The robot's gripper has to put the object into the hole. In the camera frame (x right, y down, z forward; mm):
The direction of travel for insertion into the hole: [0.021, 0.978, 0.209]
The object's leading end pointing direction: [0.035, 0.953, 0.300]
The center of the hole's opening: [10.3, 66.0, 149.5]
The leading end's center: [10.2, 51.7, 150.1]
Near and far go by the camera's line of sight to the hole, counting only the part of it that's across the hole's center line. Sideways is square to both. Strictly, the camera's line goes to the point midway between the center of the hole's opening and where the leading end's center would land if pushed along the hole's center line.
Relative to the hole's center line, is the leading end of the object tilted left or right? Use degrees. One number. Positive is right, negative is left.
0

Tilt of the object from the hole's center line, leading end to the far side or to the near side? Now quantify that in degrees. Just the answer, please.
5° to the far side

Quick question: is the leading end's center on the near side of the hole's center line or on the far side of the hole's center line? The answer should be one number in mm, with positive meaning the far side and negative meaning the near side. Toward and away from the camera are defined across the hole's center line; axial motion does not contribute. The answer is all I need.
4
